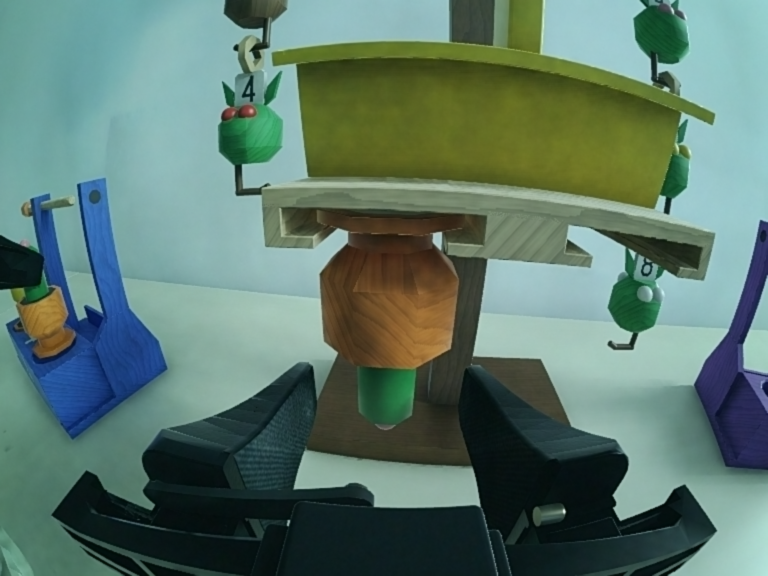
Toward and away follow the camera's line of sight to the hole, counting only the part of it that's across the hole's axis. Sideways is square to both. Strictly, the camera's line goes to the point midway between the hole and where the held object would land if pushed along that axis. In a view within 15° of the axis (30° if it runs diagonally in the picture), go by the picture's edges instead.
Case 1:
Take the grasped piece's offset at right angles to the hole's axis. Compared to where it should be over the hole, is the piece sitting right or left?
right
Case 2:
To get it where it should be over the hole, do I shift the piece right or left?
left
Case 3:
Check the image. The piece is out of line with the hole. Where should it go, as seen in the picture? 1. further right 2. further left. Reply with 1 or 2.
2
